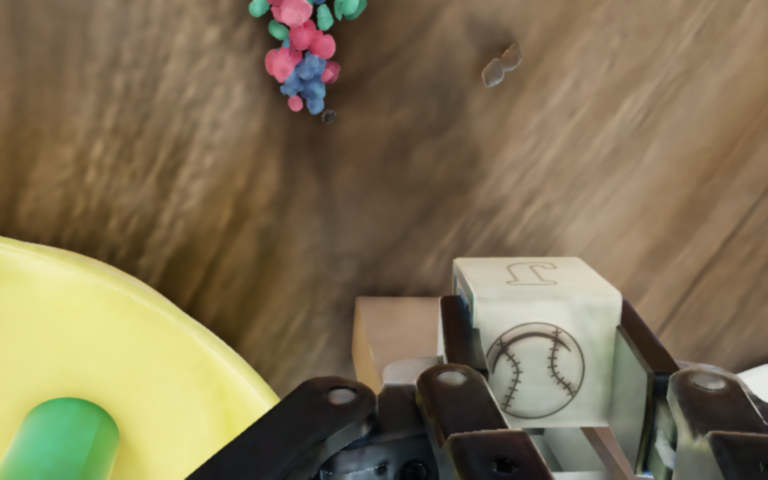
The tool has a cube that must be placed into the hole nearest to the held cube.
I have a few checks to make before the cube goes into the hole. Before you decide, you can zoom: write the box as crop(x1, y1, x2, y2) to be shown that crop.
crop(300, 100, 680, 480)
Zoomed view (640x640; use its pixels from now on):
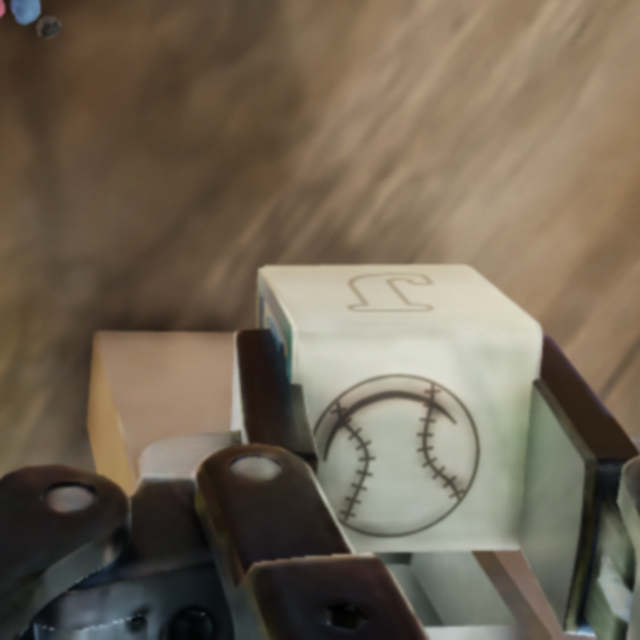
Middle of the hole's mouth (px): [352, 548]
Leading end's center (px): [377, 503]
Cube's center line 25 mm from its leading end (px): [387, 327]
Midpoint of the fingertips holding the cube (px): [383, 399]
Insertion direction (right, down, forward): [-0.08, 0.93, 0.35]
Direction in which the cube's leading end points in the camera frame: [-0.01, 0.97, 0.23]
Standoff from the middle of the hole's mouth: 5.1 mm
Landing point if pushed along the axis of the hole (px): [372, 535]
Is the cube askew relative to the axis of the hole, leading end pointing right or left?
Right
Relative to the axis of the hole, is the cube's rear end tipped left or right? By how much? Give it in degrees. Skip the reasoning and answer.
Left, 6°
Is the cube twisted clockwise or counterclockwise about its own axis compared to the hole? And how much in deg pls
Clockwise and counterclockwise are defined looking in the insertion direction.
Clockwise, 6°
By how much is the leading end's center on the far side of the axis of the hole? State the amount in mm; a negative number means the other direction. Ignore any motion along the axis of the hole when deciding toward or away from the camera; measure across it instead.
+4.2
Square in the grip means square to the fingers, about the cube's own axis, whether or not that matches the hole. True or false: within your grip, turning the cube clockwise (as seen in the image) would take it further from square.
False
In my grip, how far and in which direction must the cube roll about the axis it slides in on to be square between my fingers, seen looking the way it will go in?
3° clockwise
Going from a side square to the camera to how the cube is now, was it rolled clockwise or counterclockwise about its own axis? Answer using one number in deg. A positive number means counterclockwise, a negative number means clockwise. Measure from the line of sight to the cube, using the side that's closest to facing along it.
+14
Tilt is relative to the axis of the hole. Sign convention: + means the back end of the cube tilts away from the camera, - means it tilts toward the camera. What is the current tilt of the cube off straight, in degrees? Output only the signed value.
+6
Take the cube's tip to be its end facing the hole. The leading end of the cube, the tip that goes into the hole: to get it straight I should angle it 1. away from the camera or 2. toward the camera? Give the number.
1
